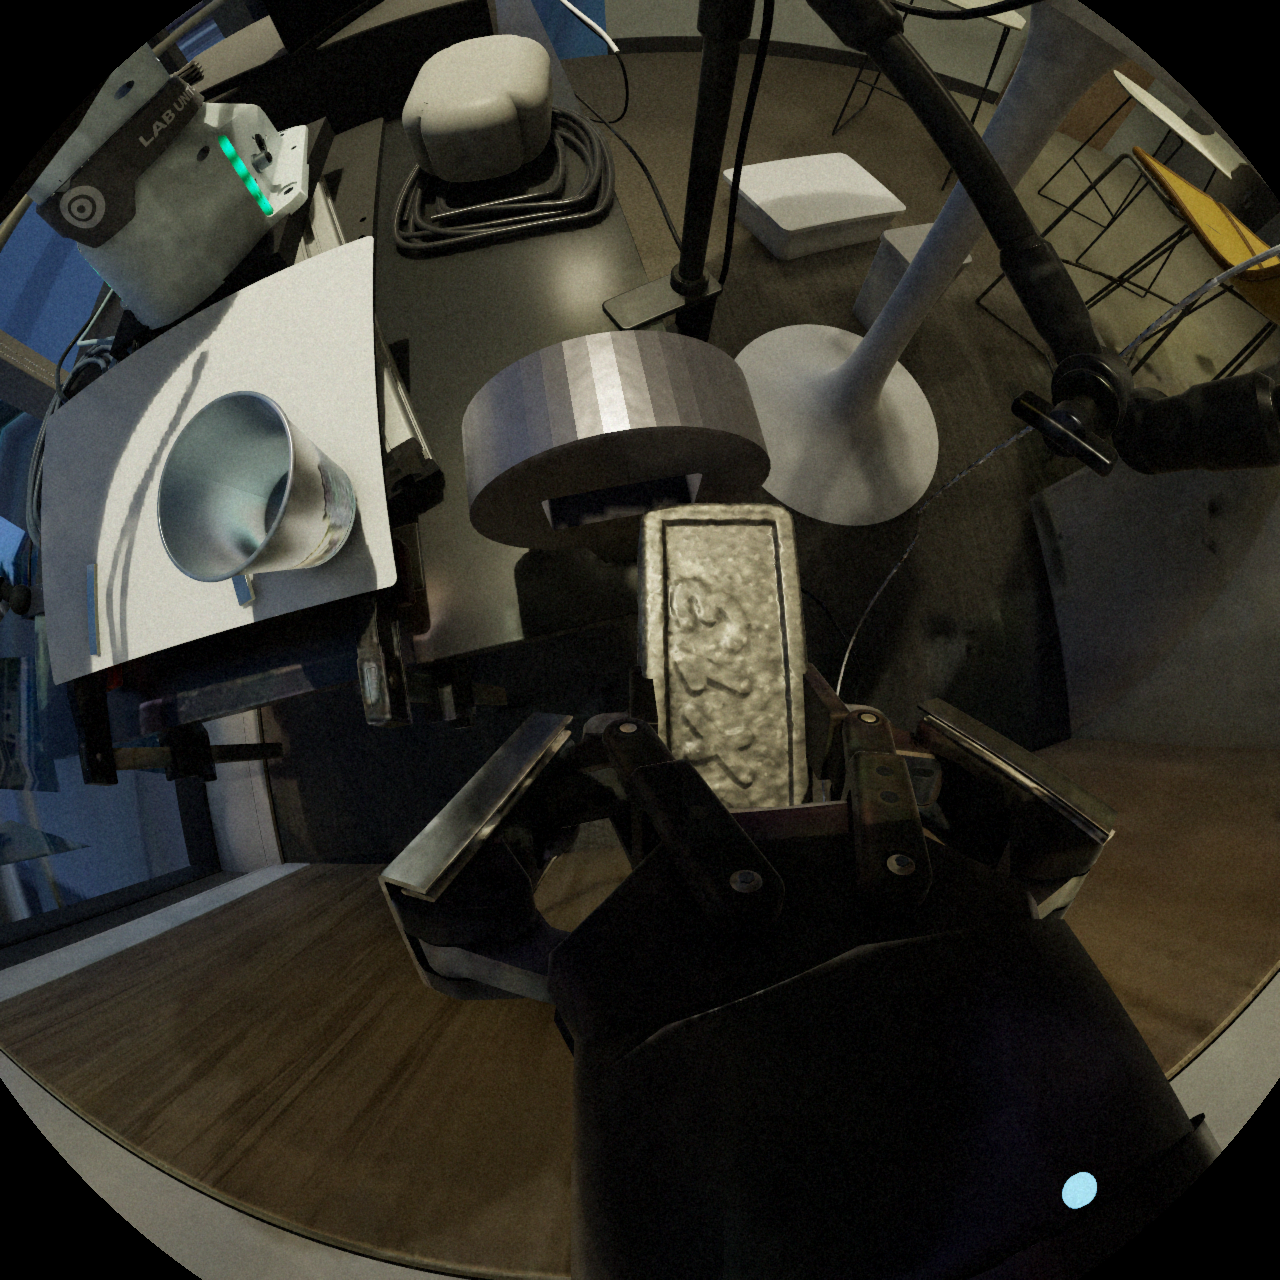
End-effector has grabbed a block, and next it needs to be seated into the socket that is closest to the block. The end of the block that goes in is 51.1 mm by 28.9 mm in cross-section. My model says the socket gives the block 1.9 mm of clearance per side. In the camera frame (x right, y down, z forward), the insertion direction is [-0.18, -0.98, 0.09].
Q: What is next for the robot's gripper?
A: Swing the block's tail end 9 degrees right and 6 degrees away from the camera, pivoting on its leading end. Move the block 29.6 mm left. Then guide it straight in.

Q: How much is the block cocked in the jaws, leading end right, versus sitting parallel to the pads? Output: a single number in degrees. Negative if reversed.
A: 0

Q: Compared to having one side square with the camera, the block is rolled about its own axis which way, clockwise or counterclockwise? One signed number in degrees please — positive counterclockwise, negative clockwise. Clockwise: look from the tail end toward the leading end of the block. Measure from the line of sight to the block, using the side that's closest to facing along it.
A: -10
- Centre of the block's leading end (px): [711, 516]
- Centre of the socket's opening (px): [622, 502]
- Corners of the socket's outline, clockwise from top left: [538, 501], [703, 472], [693, 505], [553, 530]
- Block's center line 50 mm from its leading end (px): [720, 660]
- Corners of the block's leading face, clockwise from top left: [649, 498], [784, 501], [763, 533], [646, 532]
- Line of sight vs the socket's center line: 70 degrees
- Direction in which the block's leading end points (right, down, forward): [-0.02, -0.98, 0.18]
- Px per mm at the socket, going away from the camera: 1.0
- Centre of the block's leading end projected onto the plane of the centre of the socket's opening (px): [704, 485]
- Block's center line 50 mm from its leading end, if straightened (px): [742, 659]
